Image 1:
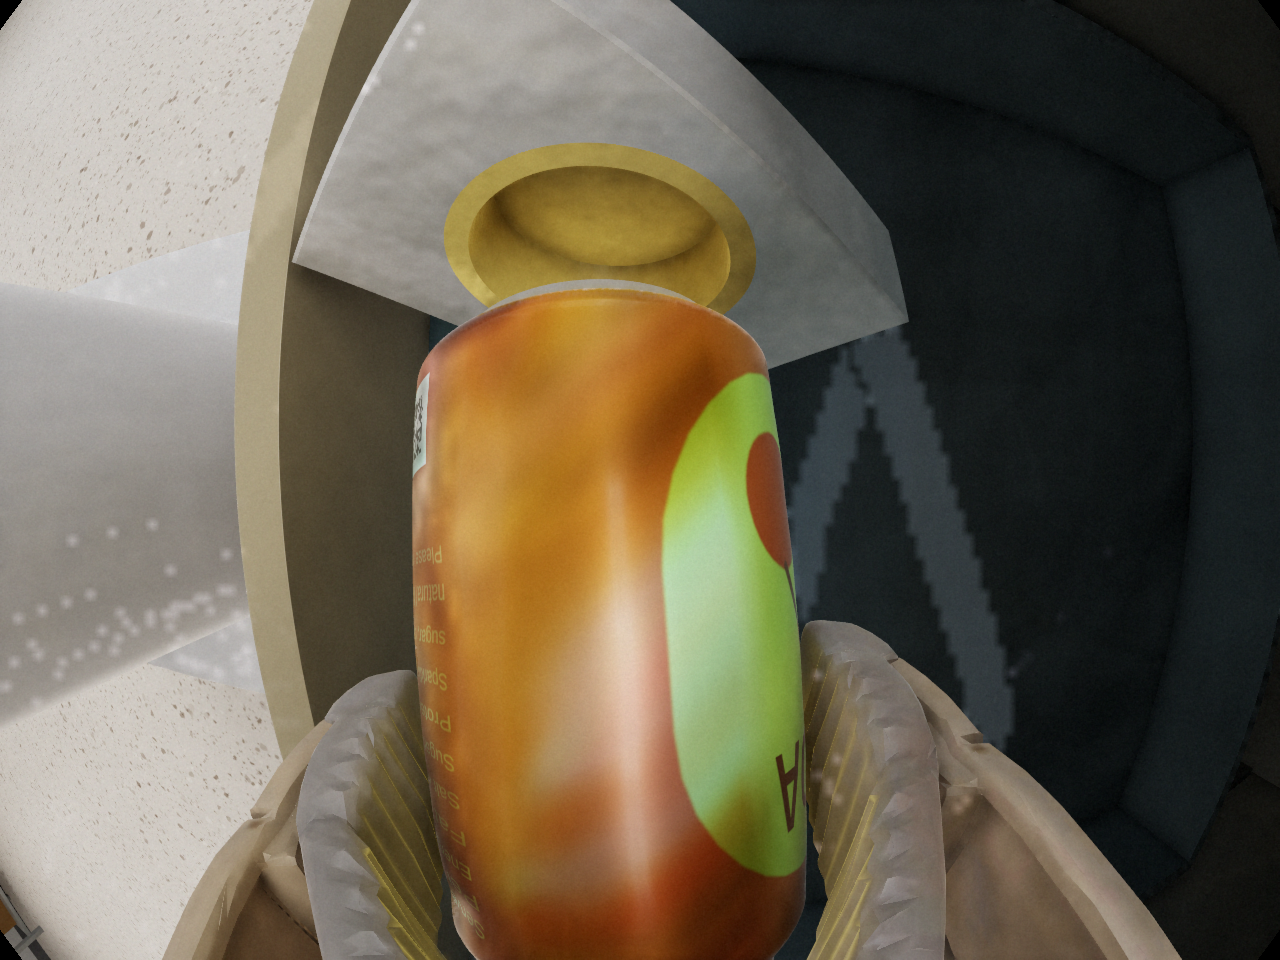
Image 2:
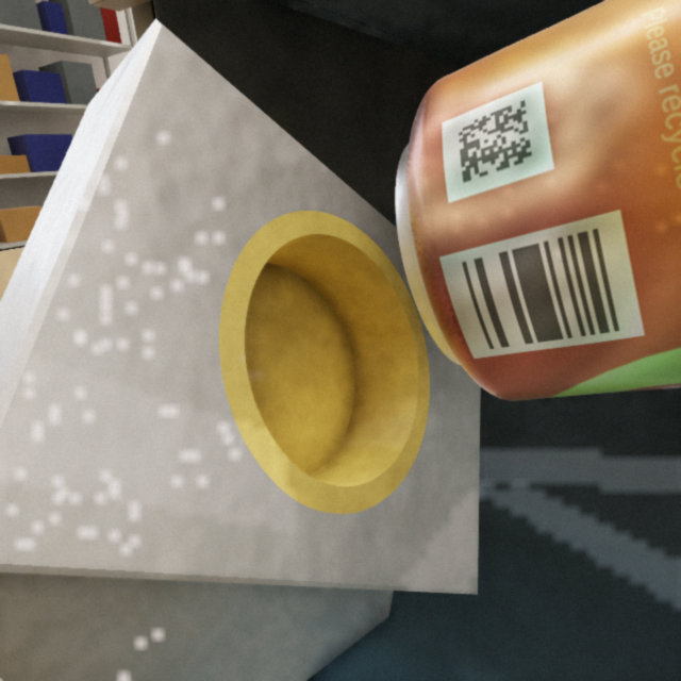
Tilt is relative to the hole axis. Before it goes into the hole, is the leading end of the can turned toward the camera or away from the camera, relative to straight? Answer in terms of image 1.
toward

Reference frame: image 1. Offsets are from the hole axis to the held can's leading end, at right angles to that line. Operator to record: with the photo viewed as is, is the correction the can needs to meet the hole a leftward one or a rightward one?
Leftward

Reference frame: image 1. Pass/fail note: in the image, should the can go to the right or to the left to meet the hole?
To the left

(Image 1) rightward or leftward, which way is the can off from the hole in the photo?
rightward

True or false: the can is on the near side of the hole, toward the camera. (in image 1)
True

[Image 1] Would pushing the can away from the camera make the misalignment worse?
No

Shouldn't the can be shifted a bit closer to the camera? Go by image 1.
No

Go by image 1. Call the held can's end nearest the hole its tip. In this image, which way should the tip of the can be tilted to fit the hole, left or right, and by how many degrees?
Right, 8.0 degrees

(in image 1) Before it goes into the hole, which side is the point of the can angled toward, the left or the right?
It's angled toward the left.

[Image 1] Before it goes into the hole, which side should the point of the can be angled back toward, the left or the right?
It should be angled back toward the right.
